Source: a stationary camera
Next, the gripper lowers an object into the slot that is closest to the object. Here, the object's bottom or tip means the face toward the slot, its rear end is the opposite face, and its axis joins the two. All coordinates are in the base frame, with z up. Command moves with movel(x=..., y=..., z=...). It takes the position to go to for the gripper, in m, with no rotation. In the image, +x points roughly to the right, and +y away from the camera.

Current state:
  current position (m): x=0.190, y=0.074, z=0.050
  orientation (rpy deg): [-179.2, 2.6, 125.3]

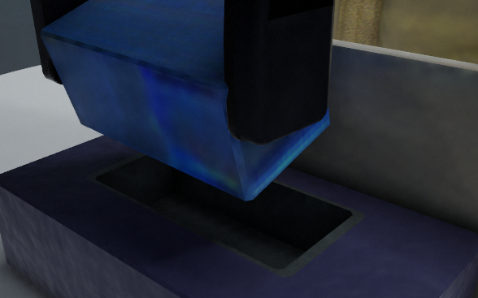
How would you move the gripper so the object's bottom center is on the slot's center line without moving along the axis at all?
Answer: movel(x=0.194, y=0.067, z=0.050)

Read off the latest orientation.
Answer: [-179.2, 2.6, 125.3]

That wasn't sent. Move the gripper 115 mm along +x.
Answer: movel(x=0.305, y=0.074, z=0.050)
